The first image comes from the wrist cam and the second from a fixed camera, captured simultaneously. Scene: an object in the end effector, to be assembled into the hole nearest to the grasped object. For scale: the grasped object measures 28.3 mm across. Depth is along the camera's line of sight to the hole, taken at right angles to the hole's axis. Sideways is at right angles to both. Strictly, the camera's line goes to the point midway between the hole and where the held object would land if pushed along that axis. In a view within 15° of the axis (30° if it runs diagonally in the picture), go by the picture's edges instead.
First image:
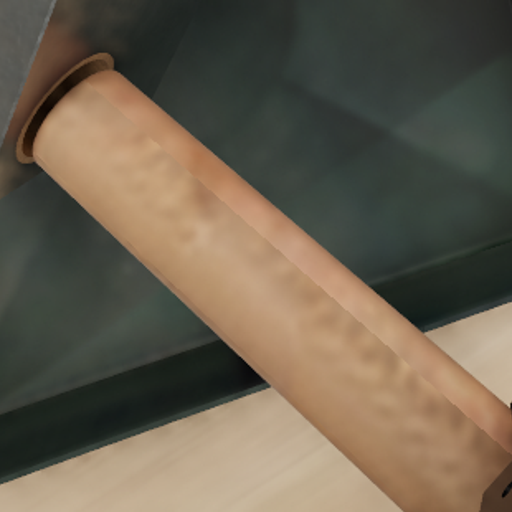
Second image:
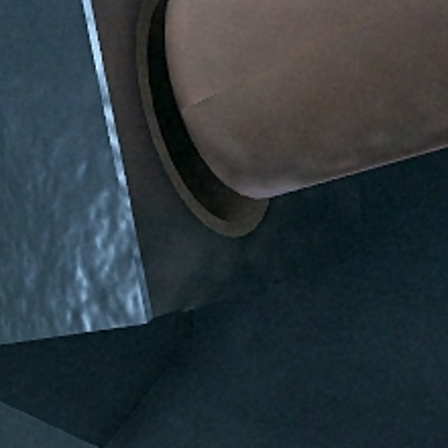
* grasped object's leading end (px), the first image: [76, 115]
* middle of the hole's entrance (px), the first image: [67, 108]
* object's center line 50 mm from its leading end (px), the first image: [234, 257]
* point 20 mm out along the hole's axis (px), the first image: [129, 159]
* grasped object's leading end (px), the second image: [233, 84]
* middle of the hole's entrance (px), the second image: [216, 108]
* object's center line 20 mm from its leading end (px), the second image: [407, 5]
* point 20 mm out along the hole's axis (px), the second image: [380, 42]
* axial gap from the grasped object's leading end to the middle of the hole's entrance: 4 mm
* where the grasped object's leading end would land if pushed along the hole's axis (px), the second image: [208, 95]
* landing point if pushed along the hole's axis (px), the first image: [65, 106]
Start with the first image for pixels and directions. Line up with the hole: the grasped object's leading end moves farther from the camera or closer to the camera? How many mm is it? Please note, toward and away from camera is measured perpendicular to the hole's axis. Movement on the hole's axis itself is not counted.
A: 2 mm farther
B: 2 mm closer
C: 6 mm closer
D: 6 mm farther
A
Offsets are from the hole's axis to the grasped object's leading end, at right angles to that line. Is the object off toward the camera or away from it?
toward
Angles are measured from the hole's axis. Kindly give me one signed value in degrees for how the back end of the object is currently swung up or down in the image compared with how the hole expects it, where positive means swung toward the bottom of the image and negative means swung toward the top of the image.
+2°
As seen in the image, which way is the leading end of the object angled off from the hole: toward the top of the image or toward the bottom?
top
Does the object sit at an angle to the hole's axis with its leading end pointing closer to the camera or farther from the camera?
farther
